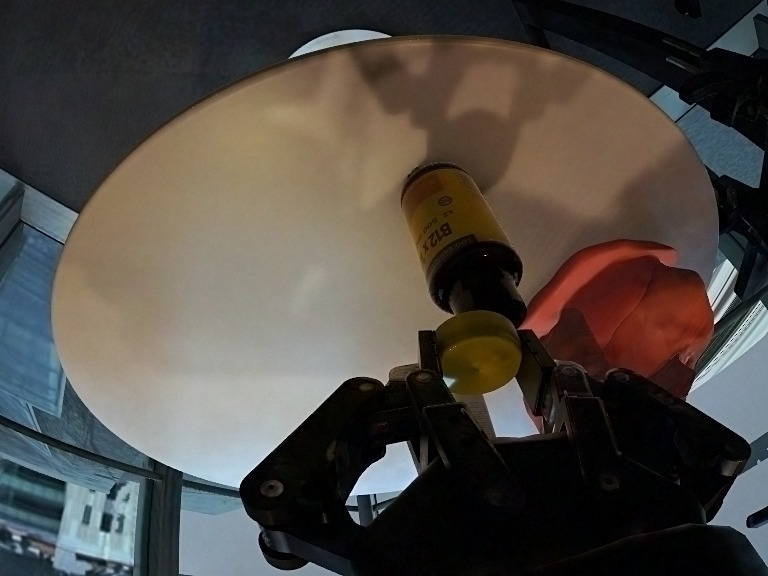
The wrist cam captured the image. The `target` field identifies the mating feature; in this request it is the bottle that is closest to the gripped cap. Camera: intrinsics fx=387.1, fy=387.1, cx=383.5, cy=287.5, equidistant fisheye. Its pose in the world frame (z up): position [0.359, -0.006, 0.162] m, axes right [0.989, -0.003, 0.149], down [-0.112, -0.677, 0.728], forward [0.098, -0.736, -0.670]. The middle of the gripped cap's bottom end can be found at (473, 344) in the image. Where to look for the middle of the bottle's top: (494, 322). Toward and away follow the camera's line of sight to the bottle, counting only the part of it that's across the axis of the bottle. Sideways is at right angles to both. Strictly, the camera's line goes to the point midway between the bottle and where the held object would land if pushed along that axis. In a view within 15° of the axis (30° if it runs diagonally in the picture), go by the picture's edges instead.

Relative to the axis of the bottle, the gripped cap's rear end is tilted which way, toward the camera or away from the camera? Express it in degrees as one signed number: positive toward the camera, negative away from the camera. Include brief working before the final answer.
If it were straight, the gripped cap would be seen about 60° from end-on
It's seen about 47° from end-on
Its rear end leans 60 - 47 = 13° toward the camera, so its leading end points away from the camera
Answer: +13

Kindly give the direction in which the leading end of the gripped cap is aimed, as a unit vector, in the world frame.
[0.16, -0.18, -0.97]

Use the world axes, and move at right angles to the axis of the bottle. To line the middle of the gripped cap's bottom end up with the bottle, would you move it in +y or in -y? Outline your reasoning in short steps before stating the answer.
Move right ≈ 12.6 mm, along [0.92, 0.39, 0.00]
Move away from the camera ≈ 2.2 mm, along [0.39, -0.92, 0.00]
y: 12.6 × 0.39 + 2.2 × -0.92 = 2.9 mm
Answer: +y

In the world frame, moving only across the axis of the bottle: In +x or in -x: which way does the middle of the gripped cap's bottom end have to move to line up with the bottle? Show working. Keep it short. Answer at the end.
Move right ≈ 12.6 mm, along [0.92, 0.39, 0.00]
Move away from the camera ≈ 2.2 mm, along [0.39, -0.92, 0.00]
x: 12.6 × 0.92 + 2.2 × 0.39 = 12.5 mm
Answer: +x

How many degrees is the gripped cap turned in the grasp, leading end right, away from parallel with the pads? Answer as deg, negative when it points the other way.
-1

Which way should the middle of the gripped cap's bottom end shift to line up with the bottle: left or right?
right

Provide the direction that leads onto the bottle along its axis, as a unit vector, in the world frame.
[0.00, 0.00, -1.00]

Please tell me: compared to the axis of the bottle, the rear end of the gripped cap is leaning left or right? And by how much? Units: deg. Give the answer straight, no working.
left, 4 degrees

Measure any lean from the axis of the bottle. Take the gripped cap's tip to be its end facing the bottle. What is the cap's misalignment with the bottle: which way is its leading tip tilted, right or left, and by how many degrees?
Right, 4 degrees

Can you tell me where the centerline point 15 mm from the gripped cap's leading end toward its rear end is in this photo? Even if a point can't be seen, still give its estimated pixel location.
(478, 369)

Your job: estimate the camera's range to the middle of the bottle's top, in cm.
18.1 cm

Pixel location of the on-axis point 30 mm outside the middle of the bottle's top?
(516, 378)

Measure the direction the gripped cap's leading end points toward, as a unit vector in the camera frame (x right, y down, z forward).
[0.02, -0.60, 0.80]

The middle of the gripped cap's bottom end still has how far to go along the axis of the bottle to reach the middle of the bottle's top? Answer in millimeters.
7.9 mm

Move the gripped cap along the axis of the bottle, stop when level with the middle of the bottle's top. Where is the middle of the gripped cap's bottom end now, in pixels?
(468, 330)

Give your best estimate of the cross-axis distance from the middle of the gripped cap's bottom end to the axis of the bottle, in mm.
12.7 mm
